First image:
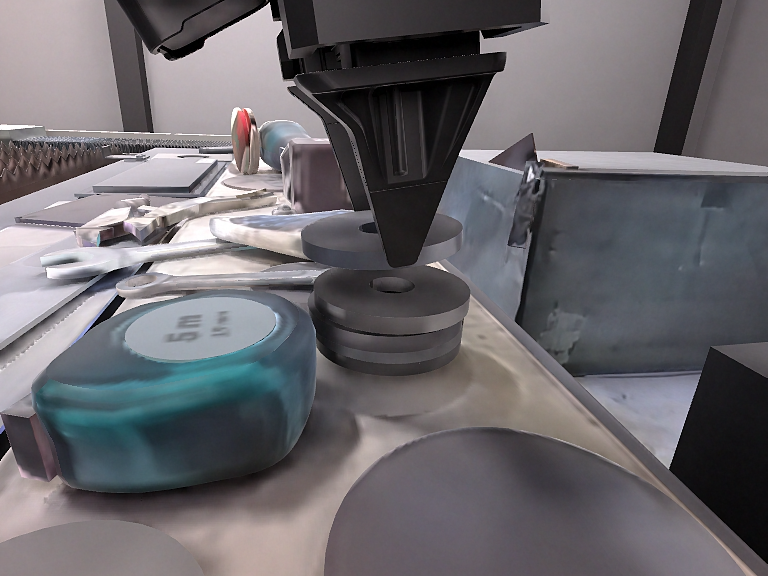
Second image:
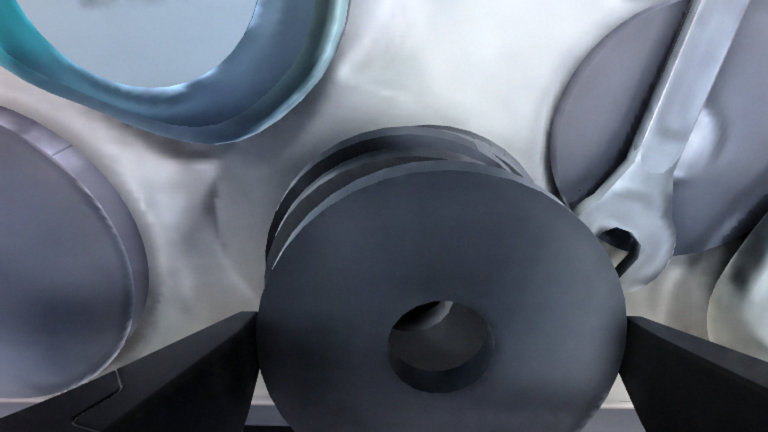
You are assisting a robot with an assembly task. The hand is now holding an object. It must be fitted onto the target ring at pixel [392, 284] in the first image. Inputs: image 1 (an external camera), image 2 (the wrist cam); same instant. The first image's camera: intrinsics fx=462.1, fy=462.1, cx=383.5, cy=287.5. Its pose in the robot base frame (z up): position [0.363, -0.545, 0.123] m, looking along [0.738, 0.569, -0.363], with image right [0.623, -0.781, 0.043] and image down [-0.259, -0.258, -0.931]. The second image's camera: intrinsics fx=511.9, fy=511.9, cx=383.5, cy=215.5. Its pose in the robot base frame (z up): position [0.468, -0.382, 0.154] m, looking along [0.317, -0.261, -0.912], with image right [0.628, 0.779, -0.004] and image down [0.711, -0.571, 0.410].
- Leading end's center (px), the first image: (382, 242)
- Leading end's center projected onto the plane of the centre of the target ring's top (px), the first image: (380, 281)
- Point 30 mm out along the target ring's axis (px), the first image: (395, 223)
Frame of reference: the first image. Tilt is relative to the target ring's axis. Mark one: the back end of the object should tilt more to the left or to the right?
right
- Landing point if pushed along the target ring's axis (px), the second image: (429, 281)
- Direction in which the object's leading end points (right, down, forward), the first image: [0.04, 0.92, 0.38]
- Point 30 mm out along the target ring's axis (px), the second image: (417, 379)
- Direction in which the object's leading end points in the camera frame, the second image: [0.00, -0.33, 0.94]
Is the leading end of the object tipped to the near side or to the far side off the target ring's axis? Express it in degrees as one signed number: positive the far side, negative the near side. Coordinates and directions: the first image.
1
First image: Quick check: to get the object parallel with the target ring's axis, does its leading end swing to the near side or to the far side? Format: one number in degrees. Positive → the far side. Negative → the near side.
-1
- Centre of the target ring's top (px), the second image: (410, 296)
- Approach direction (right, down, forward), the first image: [-0.04, 0.93, 0.36]
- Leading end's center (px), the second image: (436, 328)
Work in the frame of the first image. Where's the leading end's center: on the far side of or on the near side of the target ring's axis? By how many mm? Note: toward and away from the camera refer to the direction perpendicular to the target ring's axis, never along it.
Far side, 3.4 mm
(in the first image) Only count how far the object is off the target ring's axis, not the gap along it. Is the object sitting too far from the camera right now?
Yes
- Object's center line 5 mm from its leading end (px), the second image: (439, 341)
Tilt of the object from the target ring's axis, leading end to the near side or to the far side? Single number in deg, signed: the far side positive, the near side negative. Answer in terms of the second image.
5
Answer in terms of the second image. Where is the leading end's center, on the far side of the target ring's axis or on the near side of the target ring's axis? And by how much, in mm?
Near side, 4.0 mm
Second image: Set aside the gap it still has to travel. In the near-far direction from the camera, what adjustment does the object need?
Move it farther from the camera.
